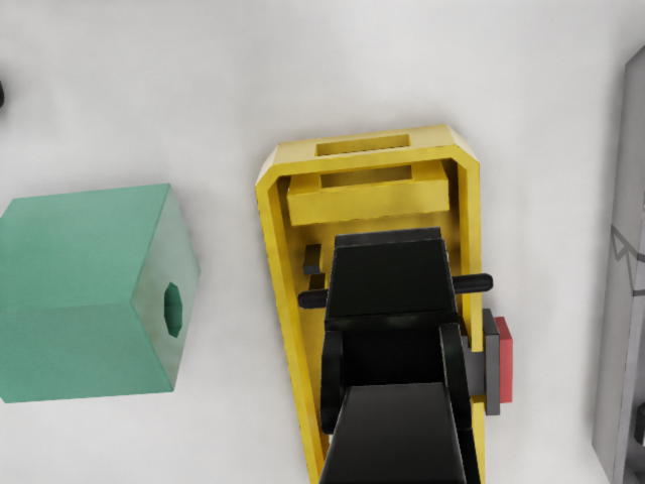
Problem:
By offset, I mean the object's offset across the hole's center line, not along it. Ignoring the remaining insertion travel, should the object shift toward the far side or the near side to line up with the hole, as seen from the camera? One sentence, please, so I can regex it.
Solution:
It should shift toward the far side.
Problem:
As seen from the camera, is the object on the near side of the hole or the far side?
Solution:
near
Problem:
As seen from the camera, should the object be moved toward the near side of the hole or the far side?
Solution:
far
